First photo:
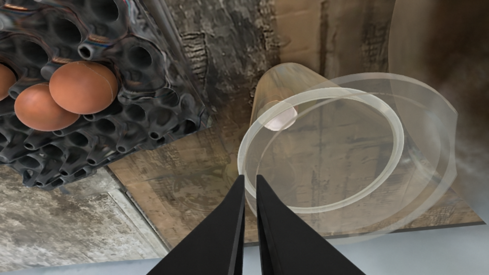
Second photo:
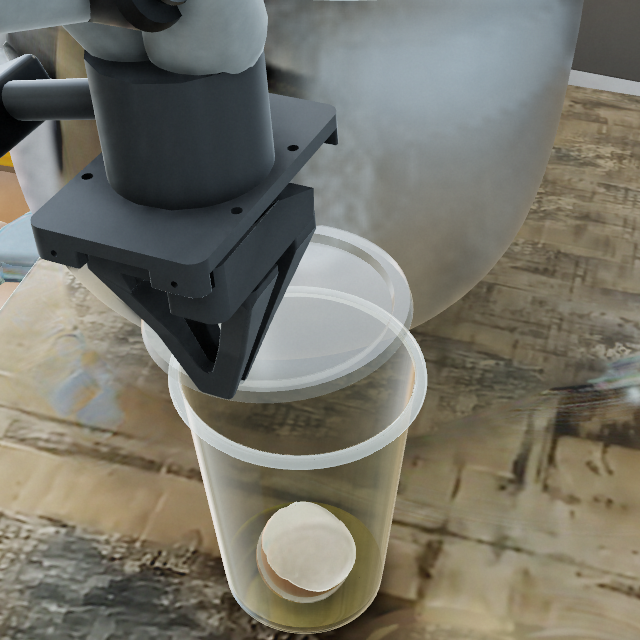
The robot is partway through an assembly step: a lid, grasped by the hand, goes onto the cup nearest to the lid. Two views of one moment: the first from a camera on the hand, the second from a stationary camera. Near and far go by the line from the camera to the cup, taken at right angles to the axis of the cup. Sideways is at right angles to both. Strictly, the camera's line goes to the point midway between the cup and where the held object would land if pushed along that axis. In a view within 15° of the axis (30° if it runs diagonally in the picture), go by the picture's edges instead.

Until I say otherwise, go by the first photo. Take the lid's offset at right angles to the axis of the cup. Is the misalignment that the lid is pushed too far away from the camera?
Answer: No
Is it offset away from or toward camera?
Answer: Toward
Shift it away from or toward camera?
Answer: Away
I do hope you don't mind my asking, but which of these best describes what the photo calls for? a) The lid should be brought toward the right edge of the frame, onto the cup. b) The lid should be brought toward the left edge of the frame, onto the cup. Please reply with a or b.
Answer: b
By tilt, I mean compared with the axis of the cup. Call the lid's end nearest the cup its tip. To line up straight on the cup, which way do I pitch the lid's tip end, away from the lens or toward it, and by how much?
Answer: Toward the lens, 5°
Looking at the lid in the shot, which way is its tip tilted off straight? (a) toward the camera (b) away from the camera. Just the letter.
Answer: b
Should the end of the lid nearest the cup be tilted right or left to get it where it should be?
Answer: right
